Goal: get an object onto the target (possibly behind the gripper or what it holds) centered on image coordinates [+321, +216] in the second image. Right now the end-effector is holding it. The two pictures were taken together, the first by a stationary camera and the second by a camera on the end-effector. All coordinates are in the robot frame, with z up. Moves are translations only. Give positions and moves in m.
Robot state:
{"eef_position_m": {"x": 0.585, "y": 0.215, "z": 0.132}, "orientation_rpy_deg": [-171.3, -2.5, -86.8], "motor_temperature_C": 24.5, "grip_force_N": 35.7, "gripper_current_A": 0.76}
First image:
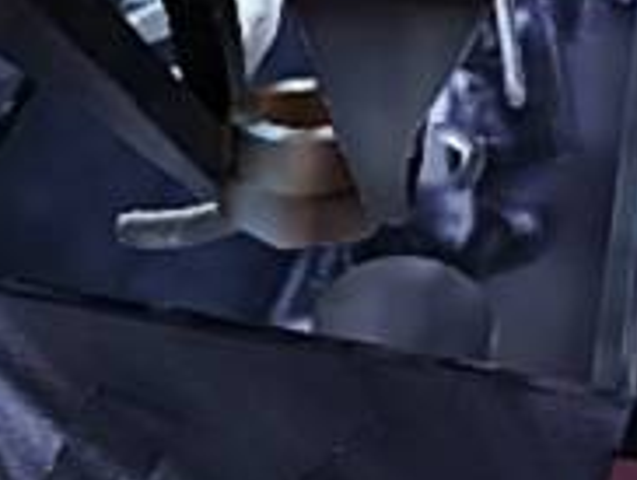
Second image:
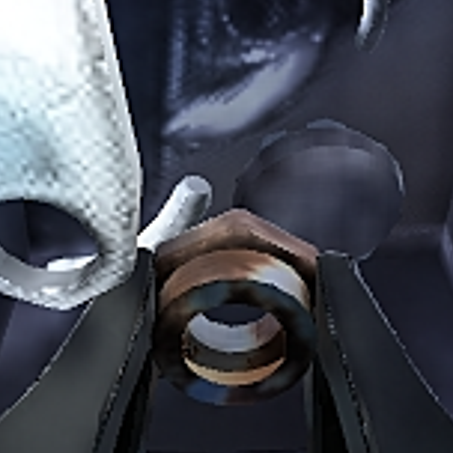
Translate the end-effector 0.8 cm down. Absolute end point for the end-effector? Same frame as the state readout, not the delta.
{"x": 0.585, "y": 0.215, "z": 0.124}
